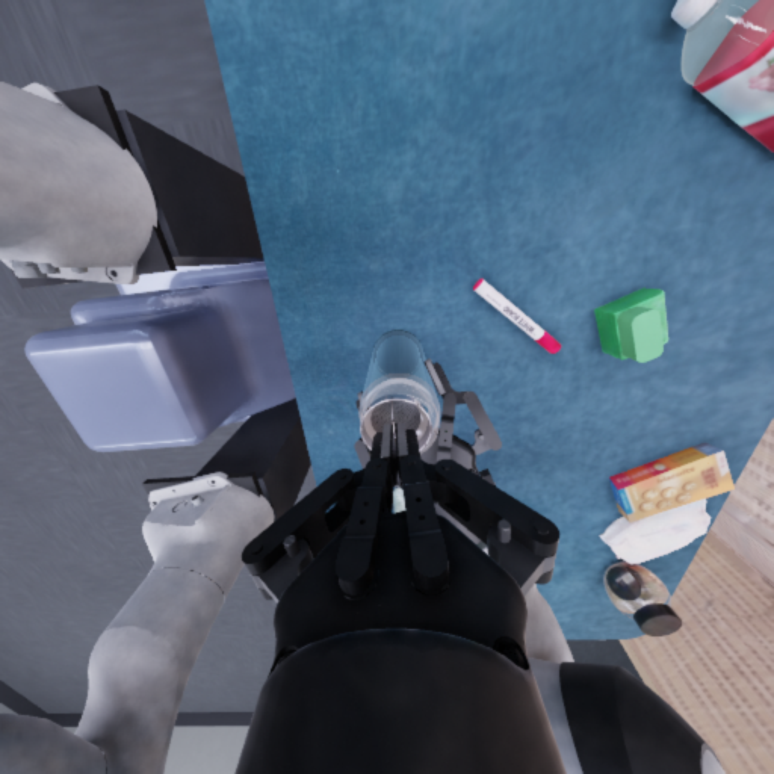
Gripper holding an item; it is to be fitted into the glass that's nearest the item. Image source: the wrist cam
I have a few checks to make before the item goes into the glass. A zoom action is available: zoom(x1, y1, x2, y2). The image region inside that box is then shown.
zoom(330, 320, 490, 480)
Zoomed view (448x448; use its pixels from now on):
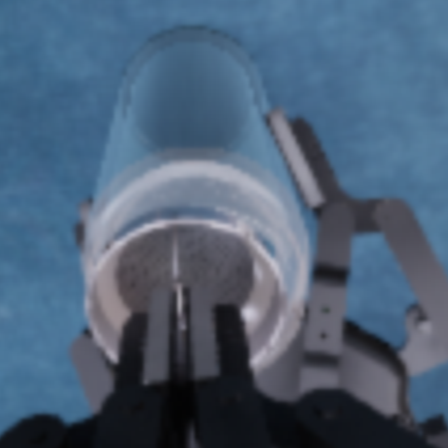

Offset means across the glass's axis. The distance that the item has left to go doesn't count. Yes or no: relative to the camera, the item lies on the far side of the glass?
No

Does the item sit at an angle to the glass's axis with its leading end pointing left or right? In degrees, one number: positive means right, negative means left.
-1
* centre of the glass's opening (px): [196, 302]
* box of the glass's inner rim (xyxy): [98, 215, 295, 379]
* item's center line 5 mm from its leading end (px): [185, 286]
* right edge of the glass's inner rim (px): [295, 301]
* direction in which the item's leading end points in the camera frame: [0.01, -0.44, 0.90]
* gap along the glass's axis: 5.6 mm
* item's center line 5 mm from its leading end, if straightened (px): [185, 286]
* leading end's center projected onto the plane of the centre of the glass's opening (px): [185, 265]
